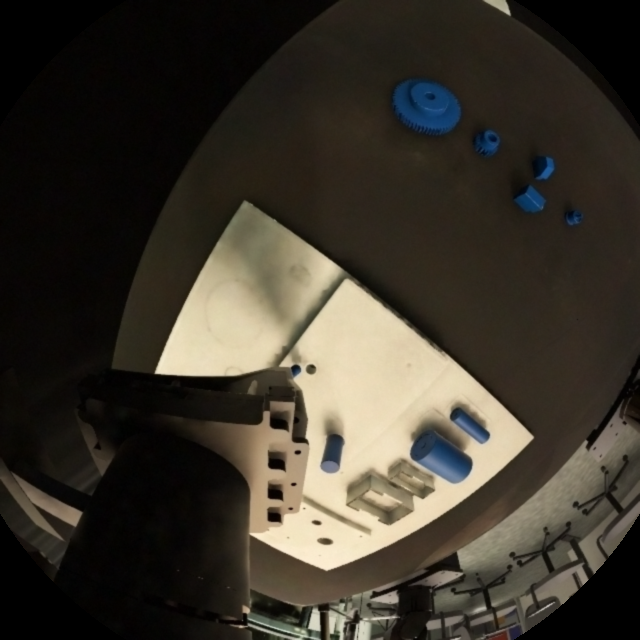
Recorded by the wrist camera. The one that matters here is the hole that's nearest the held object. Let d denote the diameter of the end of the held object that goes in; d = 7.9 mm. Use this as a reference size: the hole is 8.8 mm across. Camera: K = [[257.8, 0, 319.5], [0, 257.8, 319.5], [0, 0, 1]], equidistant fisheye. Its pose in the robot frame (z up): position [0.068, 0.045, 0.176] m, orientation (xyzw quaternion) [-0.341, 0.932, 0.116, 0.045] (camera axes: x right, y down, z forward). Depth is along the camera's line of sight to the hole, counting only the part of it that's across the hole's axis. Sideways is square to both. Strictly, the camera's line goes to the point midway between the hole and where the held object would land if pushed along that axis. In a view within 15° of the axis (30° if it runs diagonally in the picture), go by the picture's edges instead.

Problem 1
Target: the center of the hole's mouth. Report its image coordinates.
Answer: (310, 369)
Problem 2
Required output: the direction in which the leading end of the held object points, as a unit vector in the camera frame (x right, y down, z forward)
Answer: [0.32, -0.17, 0.93]
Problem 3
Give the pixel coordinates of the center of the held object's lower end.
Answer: (296, 368)
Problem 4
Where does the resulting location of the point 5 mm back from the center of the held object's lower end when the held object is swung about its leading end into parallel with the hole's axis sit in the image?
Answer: (295, 371)
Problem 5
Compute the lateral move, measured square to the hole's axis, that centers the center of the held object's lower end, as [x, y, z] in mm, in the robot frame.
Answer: [-9.3, -4.6, 0.0]
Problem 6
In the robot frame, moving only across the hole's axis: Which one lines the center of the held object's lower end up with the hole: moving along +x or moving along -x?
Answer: -x
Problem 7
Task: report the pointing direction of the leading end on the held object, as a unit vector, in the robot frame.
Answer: [-0.13, -0.09, -0.99]
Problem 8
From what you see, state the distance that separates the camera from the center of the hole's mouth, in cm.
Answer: 20.9 cm
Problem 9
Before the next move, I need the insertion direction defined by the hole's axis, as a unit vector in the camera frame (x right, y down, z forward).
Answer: [0.16, -0.19, 0.97]
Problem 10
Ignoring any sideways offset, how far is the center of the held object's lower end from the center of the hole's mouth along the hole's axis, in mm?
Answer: 6.7 mm
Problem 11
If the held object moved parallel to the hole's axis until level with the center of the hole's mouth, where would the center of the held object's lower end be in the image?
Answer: (298, 365)
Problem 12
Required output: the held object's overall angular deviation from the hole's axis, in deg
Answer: 9.3
